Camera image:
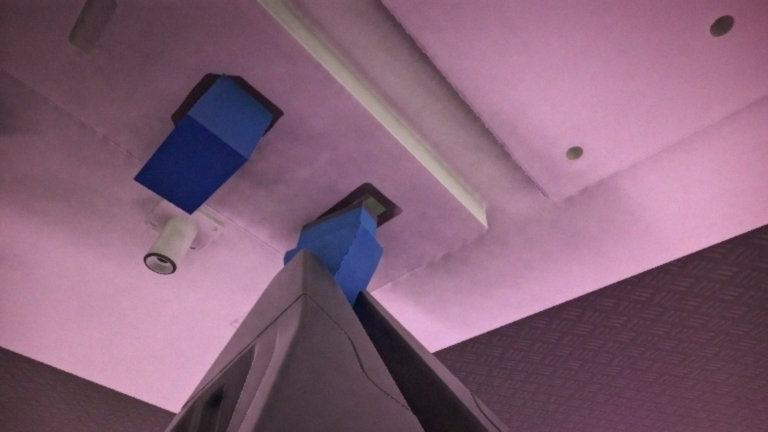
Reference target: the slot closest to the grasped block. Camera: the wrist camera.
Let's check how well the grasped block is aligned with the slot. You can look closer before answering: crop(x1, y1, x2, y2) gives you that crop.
crop(250, 160, 430, 340)
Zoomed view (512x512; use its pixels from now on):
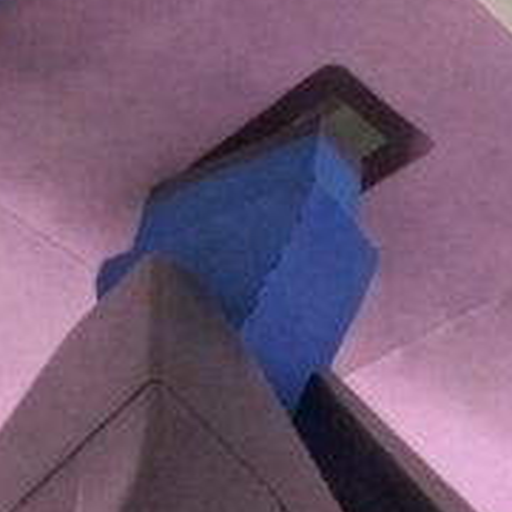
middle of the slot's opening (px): [286, 172]
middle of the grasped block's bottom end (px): [254, 176]
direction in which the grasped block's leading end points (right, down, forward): [0.06, -0.68, 0.73]
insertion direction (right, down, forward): [0.07, -0.67, 0.74]
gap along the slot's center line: 1.5 mm
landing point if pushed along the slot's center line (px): [257, 164]
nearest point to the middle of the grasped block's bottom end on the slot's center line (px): [283, 184]
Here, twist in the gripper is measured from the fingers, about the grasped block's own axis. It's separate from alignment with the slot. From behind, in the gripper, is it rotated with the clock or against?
with
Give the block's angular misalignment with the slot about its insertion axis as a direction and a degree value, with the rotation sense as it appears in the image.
clockwise 12 deg
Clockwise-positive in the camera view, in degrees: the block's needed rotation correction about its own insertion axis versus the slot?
-12°
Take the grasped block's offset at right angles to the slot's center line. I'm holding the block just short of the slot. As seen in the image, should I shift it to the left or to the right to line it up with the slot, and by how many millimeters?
To the right, 2.6 mm
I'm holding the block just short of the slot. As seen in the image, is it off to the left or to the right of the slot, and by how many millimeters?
To the left, 2.6 mm
